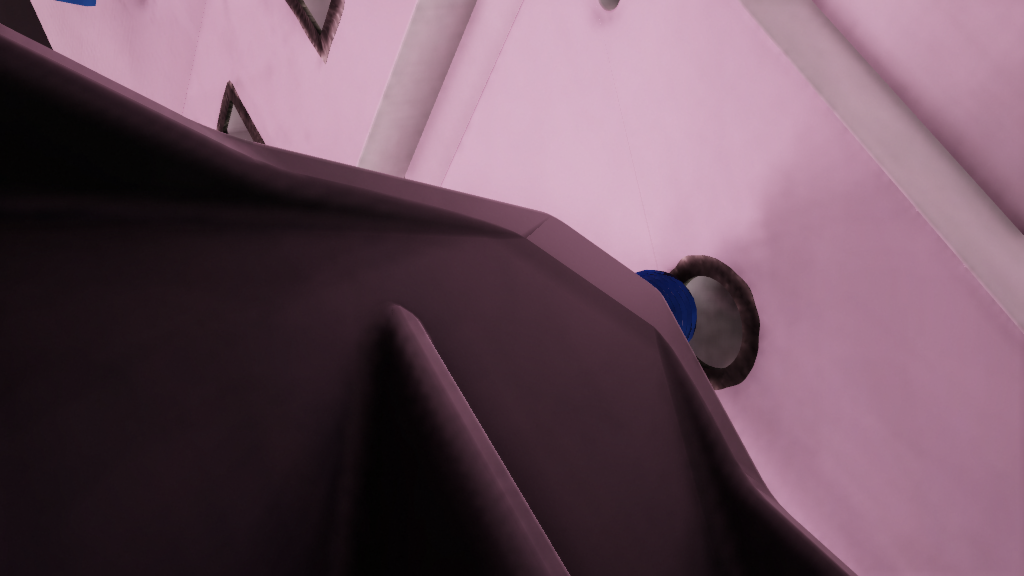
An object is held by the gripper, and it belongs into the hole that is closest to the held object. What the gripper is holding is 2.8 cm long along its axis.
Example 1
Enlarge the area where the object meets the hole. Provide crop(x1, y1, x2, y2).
crop(520, 200, 750, 430)
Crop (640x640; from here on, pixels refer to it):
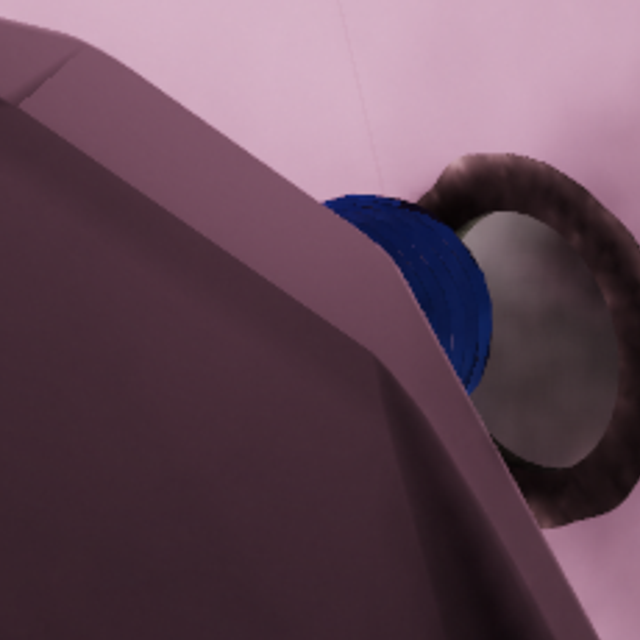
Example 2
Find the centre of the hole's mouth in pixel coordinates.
[520, 342]
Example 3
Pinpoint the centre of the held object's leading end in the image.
[375, 315]
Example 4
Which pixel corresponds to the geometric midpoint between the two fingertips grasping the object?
[9, 361]
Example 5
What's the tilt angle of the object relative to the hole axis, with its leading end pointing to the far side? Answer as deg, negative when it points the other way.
27
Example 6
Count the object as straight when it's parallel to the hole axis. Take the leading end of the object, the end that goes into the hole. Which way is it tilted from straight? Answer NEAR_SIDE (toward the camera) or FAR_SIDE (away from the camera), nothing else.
FAR_SIDE
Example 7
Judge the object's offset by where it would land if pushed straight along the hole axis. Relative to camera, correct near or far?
Near
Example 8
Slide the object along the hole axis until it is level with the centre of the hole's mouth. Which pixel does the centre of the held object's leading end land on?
[459, 293]
